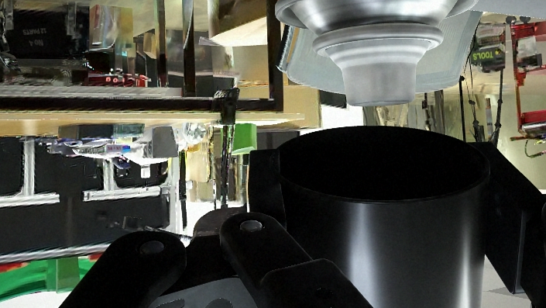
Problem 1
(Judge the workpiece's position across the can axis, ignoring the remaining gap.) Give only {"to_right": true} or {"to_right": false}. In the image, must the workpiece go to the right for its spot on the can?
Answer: {"to_right": true}
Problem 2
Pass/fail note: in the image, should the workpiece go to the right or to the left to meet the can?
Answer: To the right
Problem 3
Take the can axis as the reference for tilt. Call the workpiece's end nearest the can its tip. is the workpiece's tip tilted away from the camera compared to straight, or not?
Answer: no
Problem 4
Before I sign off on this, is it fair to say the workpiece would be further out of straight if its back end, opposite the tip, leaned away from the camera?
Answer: Yes
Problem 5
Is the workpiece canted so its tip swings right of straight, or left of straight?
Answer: Right
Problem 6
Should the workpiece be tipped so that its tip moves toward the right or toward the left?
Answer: Its tip should move toward the left.
